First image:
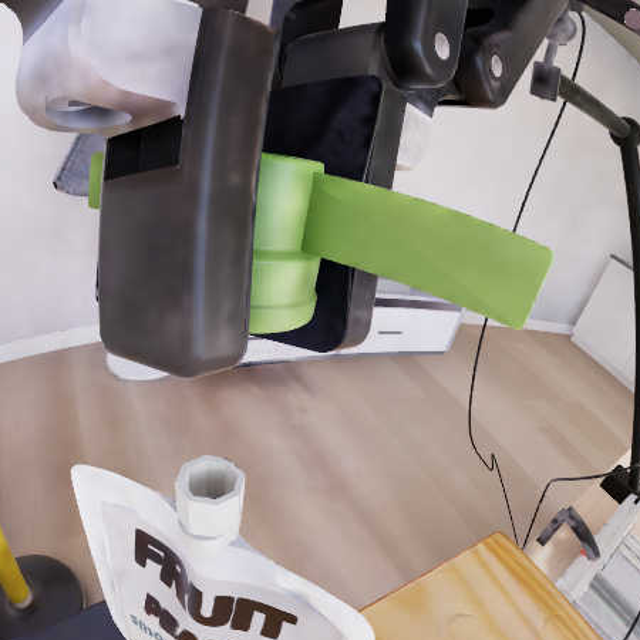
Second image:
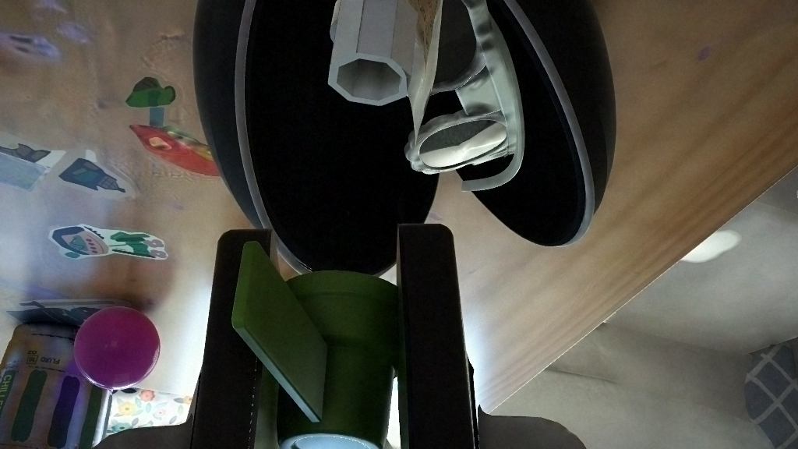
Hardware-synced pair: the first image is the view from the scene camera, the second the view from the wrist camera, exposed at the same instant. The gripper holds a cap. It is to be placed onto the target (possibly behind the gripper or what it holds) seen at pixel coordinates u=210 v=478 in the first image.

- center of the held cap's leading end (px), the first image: (241, 308)
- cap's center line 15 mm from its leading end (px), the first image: (259, 193)
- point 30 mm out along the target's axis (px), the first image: (222, 321)
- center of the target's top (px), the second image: (369, 80)
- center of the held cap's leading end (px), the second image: (343, 301)
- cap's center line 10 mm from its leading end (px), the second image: (336, 372)
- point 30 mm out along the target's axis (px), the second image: (345, 266)
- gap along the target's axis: 33 mm
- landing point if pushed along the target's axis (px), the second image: (369, 94)
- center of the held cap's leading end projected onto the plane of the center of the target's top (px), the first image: (223, 489)
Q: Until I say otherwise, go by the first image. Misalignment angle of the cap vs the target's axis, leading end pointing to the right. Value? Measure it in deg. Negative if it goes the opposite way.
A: 1.1
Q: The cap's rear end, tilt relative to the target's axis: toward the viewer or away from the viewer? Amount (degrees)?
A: away, 4.1°
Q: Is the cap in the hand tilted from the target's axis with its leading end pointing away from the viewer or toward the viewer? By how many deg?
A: toward, 4.1°
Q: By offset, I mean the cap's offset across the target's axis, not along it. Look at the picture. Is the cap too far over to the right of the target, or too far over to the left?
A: right
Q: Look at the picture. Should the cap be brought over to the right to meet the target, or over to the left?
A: left
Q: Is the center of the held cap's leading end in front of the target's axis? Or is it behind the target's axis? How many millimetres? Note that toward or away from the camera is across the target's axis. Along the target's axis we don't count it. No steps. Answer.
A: in front, 3 mm
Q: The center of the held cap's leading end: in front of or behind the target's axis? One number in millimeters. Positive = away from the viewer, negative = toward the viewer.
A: -3
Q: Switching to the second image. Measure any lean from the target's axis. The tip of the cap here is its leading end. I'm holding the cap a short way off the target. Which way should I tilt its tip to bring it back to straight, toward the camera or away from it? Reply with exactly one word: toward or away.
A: toward
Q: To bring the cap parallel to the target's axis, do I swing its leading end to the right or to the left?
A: right
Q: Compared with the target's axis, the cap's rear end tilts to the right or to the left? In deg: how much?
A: right, 1.5°
